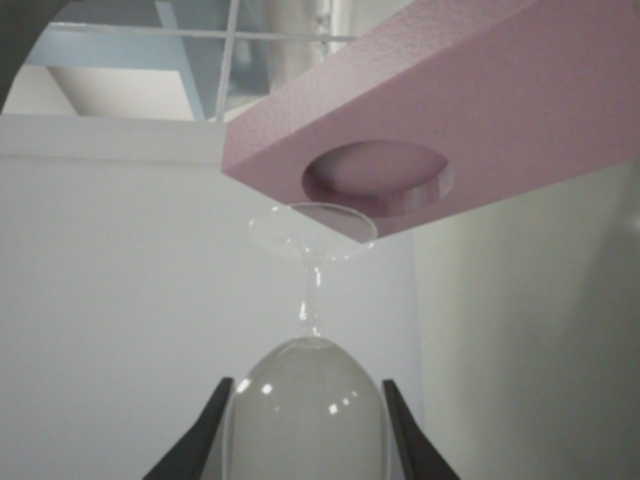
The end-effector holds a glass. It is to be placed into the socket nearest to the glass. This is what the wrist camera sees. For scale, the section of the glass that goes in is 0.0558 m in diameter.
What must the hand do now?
Shift the glass 25.8 mm right and 31.9 mm closer to the camera. Then slide it straight in.

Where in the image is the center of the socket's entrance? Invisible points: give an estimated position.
(376, 184)

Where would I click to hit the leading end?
(312, 233)

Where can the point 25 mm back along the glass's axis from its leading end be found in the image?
(311, 287)

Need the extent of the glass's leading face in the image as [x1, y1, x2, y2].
[248, 201, 376, 258]

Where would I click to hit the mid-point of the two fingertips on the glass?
(309, 404)

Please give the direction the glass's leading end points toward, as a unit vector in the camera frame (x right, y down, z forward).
[0.01, -0.91, 0.42]

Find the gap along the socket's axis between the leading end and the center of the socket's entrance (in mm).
5.7

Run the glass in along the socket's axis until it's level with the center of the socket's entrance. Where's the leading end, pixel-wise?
(313, 221)
